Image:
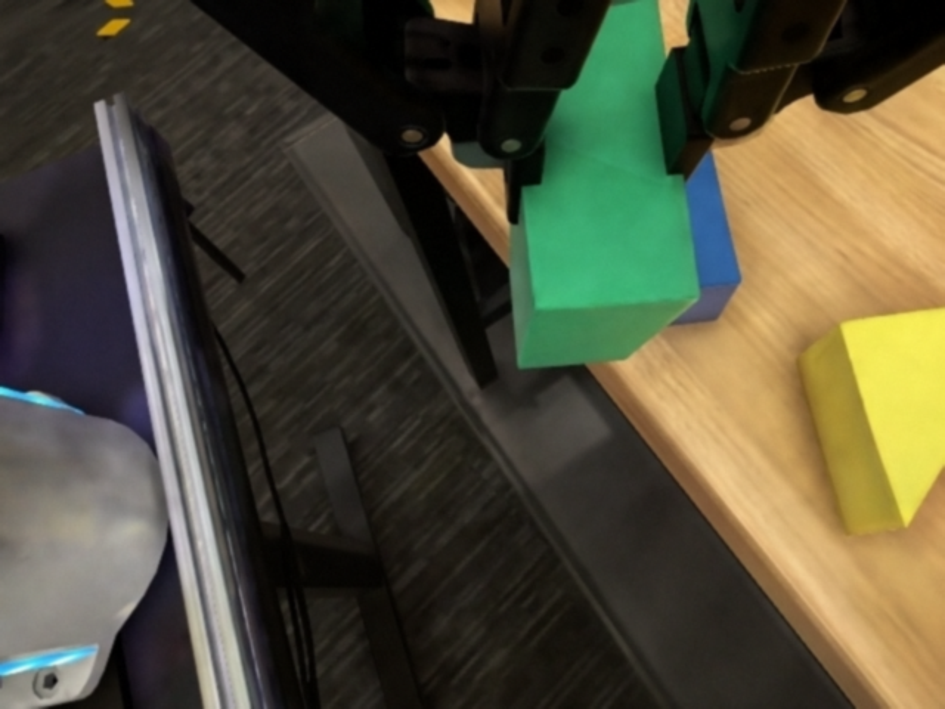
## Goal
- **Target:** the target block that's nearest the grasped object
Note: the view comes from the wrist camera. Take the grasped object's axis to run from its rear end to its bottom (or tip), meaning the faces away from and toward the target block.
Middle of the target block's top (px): x=629, y=211
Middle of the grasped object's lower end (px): x=550, y=159
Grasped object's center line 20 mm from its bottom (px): x=556, y=128
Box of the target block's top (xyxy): [528, 124, 744, 305]
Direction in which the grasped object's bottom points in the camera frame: [0.03, 0.19, 0.98]
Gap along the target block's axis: 36.7 mm
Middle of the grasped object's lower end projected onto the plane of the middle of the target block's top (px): x=551, y=215
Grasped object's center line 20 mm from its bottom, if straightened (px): x=550, y=121
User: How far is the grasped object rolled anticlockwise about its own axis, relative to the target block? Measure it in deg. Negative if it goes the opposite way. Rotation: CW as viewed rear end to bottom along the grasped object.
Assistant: 0
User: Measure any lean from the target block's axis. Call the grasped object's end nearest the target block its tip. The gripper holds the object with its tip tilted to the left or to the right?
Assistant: The tip is tilted to the left.
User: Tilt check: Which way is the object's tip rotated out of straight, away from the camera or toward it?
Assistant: The tip is rotated 8° away from the camera.
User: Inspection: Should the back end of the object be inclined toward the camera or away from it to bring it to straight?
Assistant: The back end should be inclined 8° away from the camera.
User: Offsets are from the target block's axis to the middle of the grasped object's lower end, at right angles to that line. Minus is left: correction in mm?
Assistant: 31.3 mm
